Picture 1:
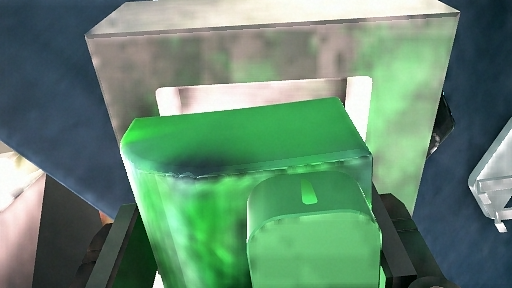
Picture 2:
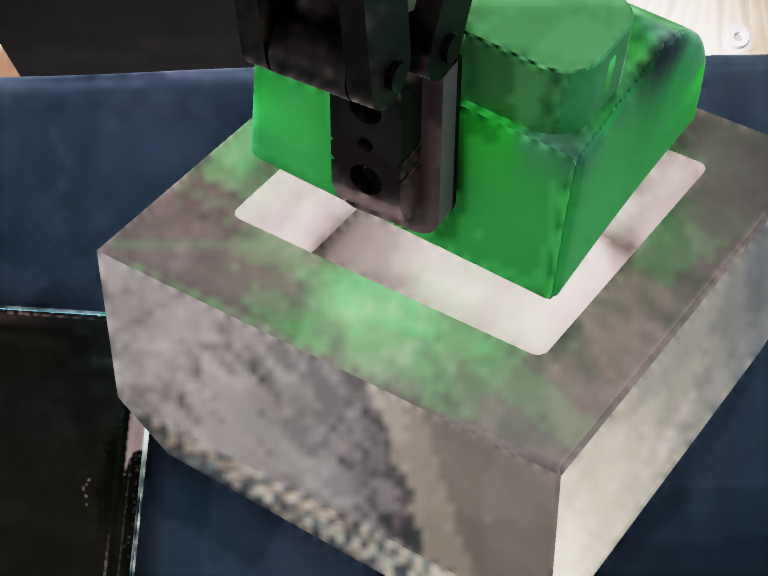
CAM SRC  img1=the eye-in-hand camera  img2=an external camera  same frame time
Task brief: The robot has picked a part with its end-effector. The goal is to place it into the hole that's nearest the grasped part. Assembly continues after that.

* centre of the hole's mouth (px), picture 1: (267, 176)
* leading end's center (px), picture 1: (248, 199)
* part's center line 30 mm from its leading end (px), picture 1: (248, 265)
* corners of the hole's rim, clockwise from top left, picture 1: (154, 88), (373, 75), (352, 242), (190, 250)
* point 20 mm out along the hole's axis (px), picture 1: (270, 217)
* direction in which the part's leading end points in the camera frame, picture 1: [-0.01, -0.45, 0.89]
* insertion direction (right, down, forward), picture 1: [-0.01, -0.54, 0.84]
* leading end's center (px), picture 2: (475, 136)
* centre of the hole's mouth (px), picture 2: (471, 189)
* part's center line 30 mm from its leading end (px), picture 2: (493, 17)
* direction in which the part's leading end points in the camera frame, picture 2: [-0.08, 0.68, 0.73]
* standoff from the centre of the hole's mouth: 7.2 mm
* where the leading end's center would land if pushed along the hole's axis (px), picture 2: (474, 164)
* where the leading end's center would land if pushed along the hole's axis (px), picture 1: (248, 185)

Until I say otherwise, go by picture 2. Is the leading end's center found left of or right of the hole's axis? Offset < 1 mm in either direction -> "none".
none

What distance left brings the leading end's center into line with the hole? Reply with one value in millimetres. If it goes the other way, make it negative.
0.5

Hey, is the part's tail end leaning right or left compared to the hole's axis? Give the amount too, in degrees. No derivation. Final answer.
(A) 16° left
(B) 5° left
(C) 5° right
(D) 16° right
C

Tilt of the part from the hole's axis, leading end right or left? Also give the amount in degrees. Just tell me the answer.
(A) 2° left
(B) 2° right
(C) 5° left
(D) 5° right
C

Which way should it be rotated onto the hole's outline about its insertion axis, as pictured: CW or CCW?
CW

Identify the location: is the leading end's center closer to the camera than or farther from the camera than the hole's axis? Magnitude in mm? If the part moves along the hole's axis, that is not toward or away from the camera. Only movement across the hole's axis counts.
farther, 7.7 mm

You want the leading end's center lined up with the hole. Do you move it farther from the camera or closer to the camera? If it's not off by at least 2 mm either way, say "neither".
closer

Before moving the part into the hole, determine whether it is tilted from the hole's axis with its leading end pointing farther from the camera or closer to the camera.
farther

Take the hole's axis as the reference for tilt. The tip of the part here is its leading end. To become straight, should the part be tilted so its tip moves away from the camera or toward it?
It should be tilted so its tip moves toward the camera.

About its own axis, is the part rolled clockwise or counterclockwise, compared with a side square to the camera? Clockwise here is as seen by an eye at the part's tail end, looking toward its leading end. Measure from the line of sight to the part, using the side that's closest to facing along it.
clockwise
